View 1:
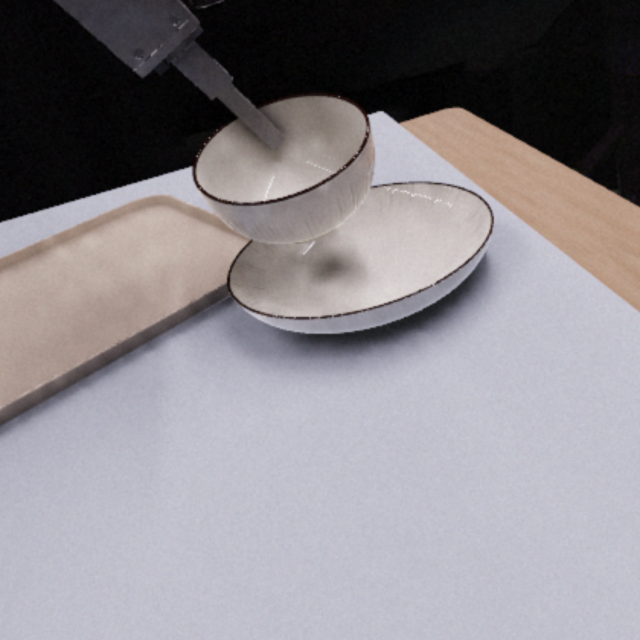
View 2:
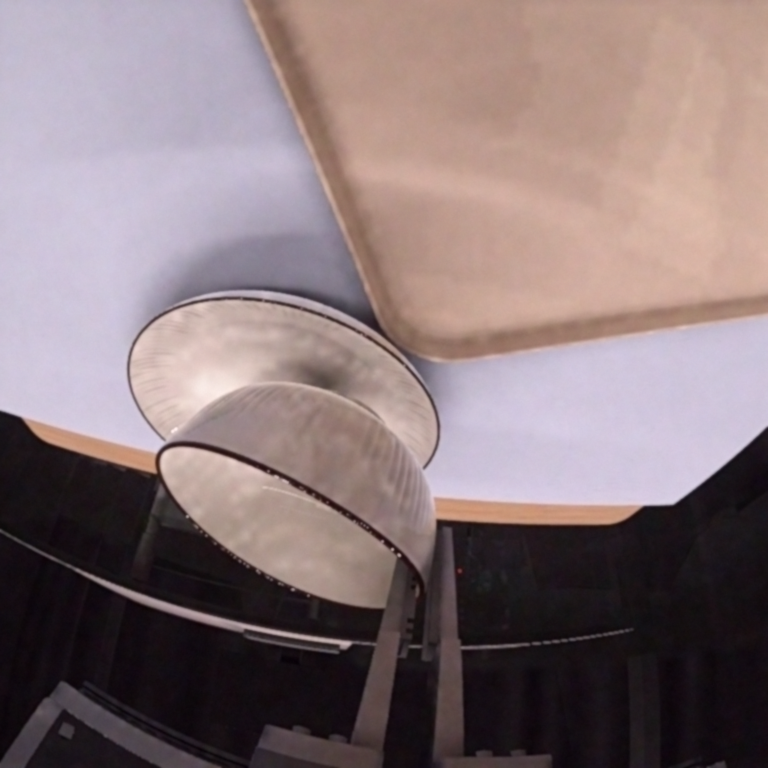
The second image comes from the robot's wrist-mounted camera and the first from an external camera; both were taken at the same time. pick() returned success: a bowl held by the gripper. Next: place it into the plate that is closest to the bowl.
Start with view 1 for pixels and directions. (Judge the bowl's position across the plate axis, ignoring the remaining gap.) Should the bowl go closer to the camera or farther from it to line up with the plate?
Closer
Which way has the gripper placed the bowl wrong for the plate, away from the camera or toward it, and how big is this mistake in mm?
Away from the camera, 36 mm.
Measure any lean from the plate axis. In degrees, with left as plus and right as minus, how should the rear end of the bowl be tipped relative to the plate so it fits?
-3°
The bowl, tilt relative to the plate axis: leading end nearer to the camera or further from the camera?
further
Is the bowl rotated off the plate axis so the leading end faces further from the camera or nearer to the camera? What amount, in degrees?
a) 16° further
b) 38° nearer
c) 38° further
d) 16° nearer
a
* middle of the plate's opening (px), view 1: (360, 238)
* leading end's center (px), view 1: (311, 217)
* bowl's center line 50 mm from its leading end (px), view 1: (288, 161)
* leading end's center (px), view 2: (341, 432)
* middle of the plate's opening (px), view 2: (274, 432)
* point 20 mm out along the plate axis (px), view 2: (265, 463)
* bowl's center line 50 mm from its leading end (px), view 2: (293, 518)
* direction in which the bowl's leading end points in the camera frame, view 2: [0.32, -0.63, 0.71]
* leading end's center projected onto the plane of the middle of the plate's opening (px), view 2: (343, 415)
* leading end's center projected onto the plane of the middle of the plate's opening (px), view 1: (315, 229)
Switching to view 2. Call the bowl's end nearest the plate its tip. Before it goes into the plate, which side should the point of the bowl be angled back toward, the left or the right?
It should be angled back toward the left.
